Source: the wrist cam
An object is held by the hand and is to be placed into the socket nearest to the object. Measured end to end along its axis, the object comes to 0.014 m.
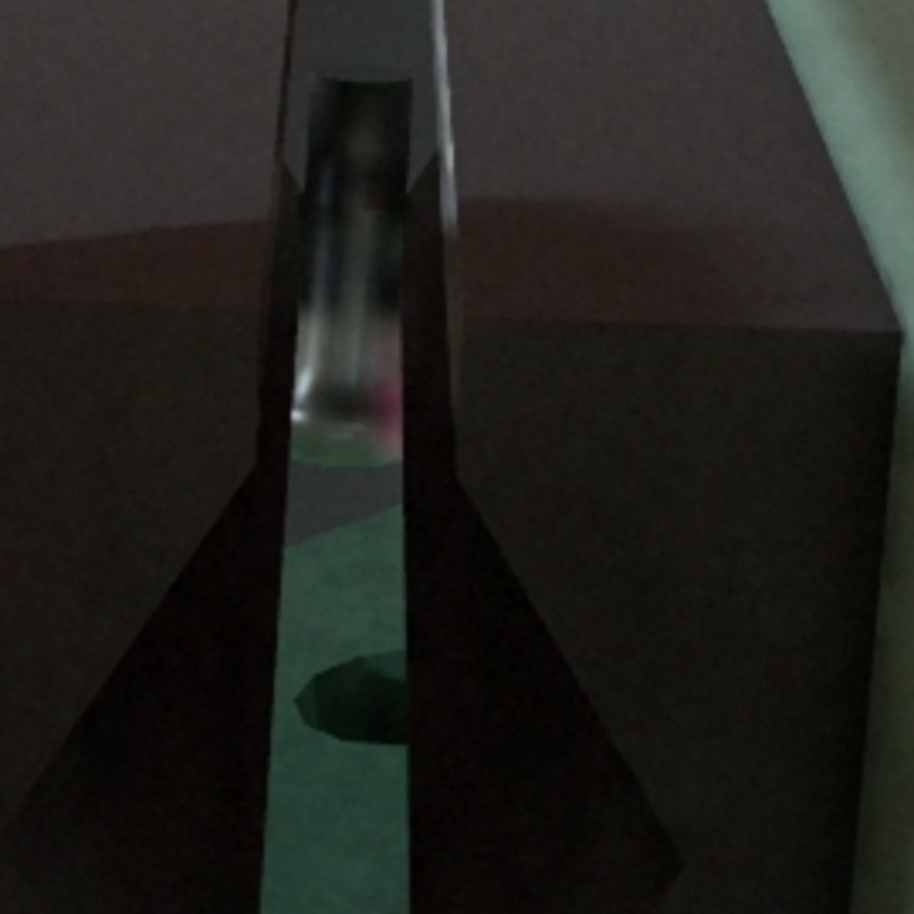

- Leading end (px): (341, 450)
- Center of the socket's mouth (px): (409, 694)
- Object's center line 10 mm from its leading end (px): (356, 172)
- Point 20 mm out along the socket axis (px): (367, 156)
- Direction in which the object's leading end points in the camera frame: [-0.05, 0.99, 0.09]
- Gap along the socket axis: 9.8 mm
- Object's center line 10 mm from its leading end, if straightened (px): (319, 174)
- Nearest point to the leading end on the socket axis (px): (388, 433)
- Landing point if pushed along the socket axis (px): (362, 715)

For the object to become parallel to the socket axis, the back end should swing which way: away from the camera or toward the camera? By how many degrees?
1° toward

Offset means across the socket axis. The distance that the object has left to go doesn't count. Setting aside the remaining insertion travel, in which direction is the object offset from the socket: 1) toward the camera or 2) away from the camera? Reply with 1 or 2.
1

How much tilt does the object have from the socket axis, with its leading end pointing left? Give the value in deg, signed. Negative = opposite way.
7
